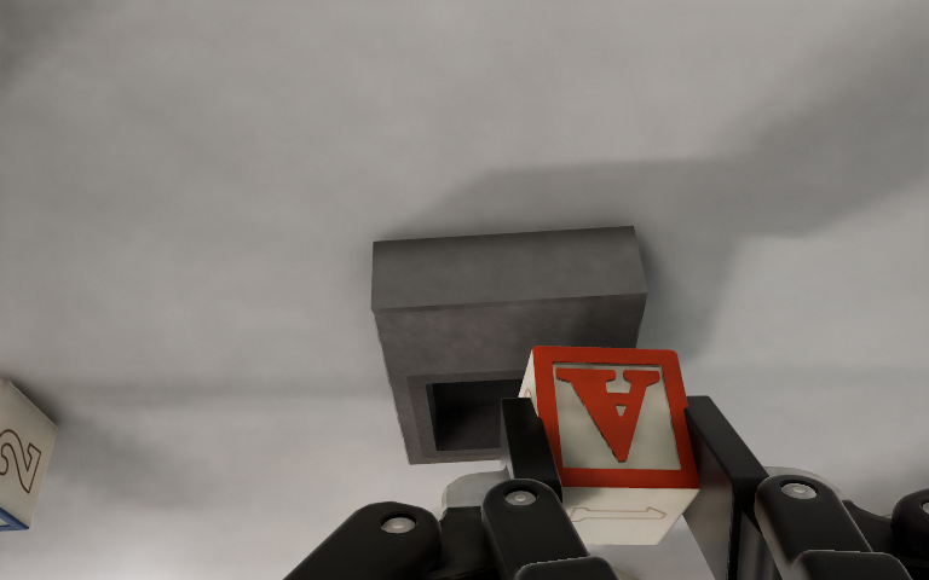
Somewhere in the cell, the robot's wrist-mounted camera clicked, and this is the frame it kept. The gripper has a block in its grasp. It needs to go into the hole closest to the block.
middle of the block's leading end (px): (589,383)
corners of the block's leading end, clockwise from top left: (531,343), (677,347), (639,417), (511,415)
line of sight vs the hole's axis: 62°
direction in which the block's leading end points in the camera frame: [-0.03, -0.81, 0.59]
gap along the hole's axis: 7.9 mm
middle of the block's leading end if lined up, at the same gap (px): (504,445)
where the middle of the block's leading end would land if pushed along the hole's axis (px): (585,352)
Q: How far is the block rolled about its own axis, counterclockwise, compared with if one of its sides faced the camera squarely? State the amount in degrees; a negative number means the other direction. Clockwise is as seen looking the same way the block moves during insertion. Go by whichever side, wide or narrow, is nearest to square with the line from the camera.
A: -16
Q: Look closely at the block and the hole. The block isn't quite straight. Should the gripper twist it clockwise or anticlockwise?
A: anticlockwise
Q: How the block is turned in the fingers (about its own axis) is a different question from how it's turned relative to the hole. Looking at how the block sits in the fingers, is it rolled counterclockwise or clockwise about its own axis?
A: clockwise
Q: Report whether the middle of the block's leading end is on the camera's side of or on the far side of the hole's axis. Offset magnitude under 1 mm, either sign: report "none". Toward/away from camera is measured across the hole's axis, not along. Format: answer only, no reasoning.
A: camera's side
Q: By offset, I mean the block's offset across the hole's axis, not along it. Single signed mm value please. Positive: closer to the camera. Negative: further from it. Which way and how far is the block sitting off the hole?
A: 26.1
